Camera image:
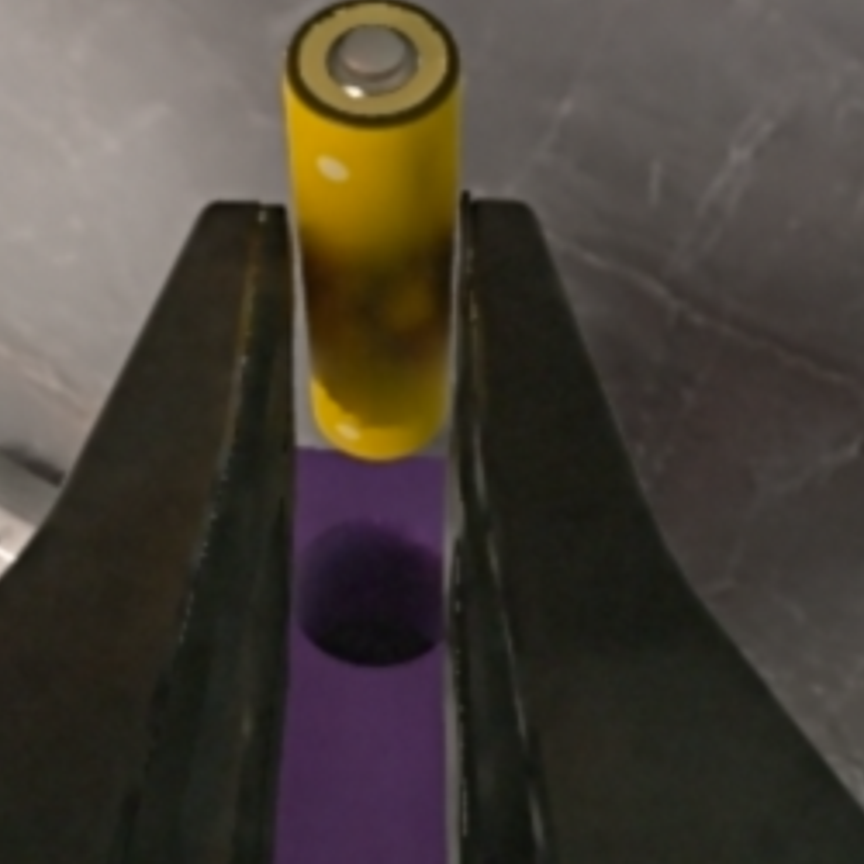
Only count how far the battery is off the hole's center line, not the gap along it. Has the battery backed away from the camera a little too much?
Yes
